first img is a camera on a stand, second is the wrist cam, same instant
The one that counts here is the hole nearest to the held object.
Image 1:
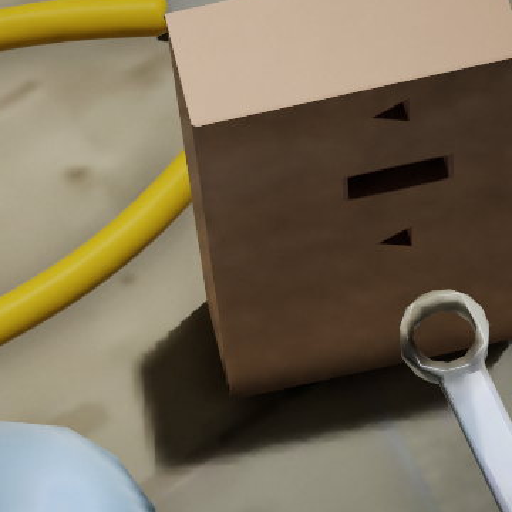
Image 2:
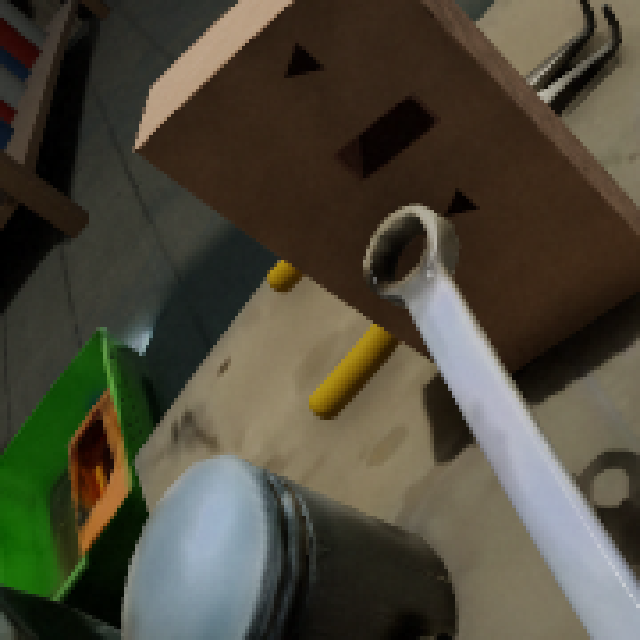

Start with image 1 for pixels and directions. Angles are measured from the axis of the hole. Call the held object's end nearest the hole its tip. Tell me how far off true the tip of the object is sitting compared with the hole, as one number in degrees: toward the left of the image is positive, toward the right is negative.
9°
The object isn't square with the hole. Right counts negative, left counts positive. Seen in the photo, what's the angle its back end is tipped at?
-9°
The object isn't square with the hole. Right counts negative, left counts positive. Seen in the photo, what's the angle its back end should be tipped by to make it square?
9°
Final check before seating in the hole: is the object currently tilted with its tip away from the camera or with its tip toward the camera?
It is tilted with its tip 9° toward the camera.
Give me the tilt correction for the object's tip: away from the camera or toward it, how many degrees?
Away from the camera, 9°
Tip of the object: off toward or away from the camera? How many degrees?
Toward, 9°
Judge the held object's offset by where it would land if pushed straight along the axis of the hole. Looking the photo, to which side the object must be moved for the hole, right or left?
Right
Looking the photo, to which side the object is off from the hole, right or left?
Left
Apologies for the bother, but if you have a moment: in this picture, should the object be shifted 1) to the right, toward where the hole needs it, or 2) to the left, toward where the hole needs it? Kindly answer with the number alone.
1
